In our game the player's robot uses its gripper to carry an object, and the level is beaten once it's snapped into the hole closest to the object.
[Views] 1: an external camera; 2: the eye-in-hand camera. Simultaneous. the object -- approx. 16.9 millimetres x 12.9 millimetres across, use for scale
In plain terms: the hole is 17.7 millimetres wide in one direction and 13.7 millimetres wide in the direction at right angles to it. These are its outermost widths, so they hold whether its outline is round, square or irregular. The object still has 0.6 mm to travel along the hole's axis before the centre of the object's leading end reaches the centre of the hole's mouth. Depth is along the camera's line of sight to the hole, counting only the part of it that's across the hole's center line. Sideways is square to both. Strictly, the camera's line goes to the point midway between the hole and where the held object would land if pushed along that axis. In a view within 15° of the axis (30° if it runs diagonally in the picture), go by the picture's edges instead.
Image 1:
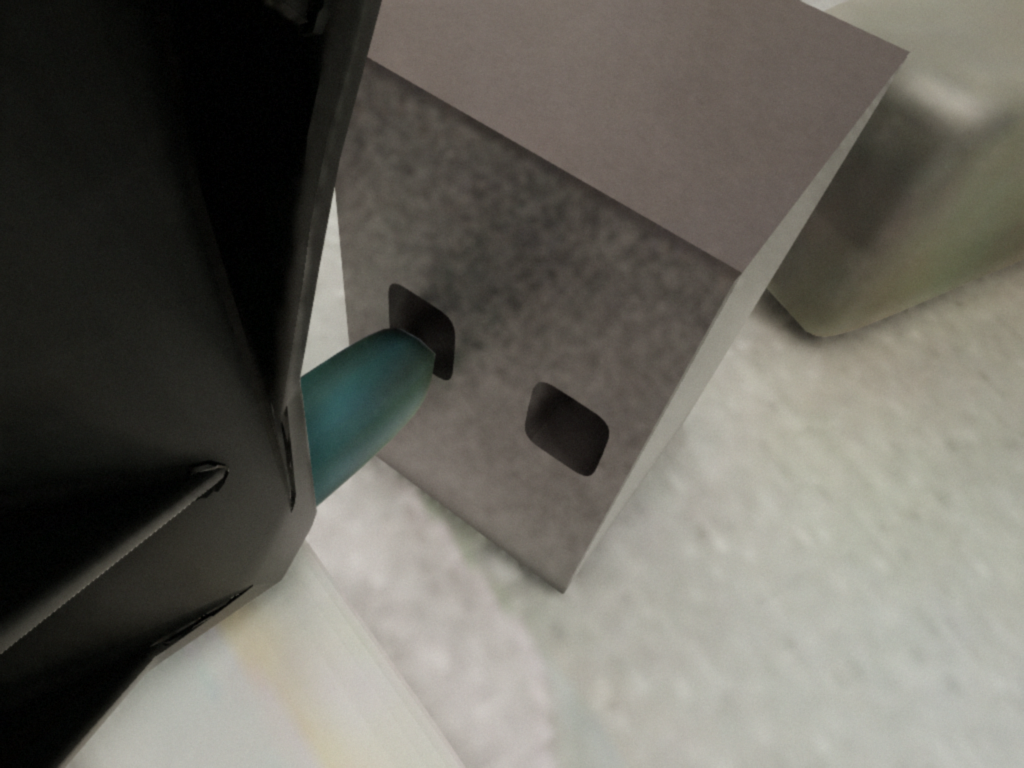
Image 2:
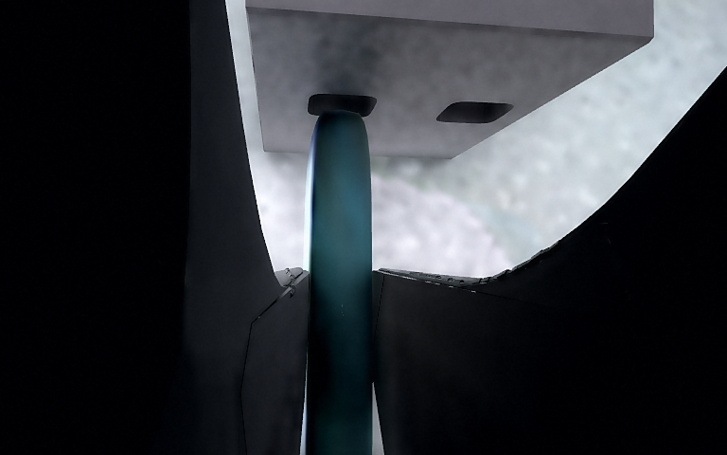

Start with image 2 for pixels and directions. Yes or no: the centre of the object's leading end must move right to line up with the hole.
yes
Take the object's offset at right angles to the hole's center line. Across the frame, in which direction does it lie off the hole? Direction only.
left
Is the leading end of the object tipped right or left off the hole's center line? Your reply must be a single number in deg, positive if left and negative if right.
0
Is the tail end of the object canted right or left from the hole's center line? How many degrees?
0 deg
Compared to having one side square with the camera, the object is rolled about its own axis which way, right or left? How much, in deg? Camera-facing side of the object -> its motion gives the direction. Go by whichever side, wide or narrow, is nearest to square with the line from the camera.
right, 9 deg
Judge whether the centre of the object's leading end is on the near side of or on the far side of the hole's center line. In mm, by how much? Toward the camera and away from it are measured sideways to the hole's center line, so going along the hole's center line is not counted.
far side, 5.9 mm
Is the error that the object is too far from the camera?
Yes
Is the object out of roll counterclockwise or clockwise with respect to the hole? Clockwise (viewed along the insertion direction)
clockwise
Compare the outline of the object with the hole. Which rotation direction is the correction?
Counterclockwise
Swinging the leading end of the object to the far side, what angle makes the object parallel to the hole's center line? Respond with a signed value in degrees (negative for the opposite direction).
-10
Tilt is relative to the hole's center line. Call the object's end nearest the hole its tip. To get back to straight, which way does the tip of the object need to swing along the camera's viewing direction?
Toward the camera
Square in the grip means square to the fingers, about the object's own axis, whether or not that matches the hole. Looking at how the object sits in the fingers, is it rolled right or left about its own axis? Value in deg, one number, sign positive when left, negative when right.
-6
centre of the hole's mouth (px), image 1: (421, 333)
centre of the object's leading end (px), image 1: (417, 357)
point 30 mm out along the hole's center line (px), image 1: (285, 460)
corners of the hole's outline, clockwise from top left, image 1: (388, 276), (457, 322), (451, 386), (389, 344)
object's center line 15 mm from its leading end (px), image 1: (356, 405)
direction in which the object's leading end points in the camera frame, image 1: [0.56, -0.52, 0.64]
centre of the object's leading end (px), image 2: (338, 116)
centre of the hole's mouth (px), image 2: (341, 106)
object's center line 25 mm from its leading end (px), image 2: (336, 228)
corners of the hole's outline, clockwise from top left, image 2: (310, 92), (381, 96), (367, 118), (305, 115)
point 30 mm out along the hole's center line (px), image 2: (338, 251)
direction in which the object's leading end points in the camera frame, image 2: [0.00, -0.97, 0.23]
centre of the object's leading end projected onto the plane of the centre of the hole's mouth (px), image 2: (338, 113)
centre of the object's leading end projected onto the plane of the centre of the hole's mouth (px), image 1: (420, 355)
